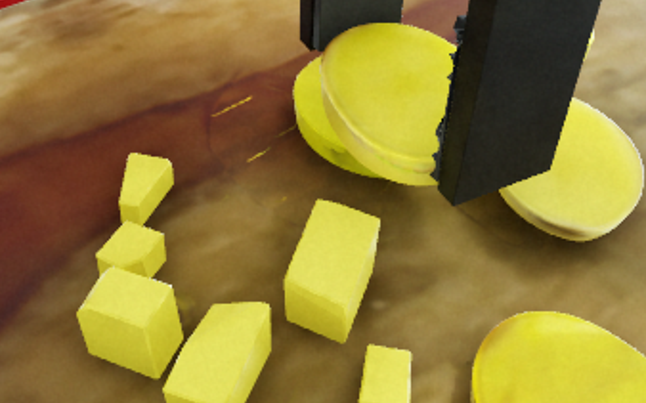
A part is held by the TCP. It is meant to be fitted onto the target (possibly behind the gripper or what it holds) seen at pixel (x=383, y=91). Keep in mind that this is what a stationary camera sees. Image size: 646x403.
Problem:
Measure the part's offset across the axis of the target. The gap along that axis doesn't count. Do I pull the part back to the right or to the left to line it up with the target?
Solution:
left
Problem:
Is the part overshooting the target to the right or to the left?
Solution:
right
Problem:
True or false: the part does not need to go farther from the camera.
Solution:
False
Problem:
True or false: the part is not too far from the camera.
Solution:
True
